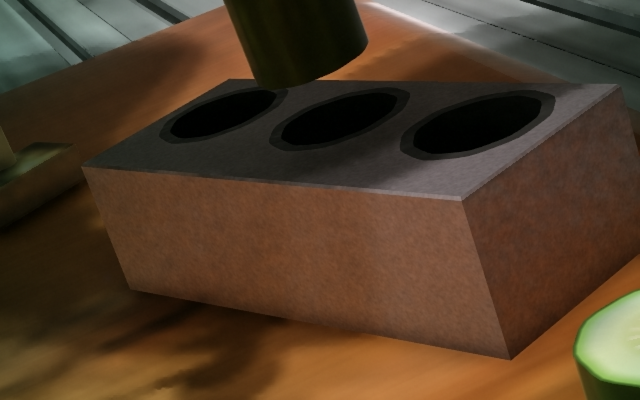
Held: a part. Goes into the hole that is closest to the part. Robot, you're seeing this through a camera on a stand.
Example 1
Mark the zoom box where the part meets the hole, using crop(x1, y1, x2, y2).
crop(190, 0, 440, 250)
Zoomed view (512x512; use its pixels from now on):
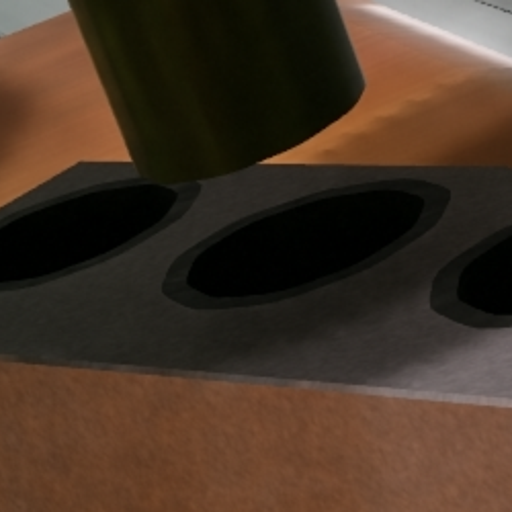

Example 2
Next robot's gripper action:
Tilt the part's tail end 2 deg right, pivoting on its leading end. Shift the part 1.7 mm right and 2.8 mm towards the camera. Then guide it straight in.
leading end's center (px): (249, 127)
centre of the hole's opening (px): (303, 242)
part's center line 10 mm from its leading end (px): (217, 45)
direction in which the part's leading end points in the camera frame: [0.34, 0.86, 0.37]
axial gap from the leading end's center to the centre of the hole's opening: 13.8 mm
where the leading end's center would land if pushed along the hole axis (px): (287, 240)
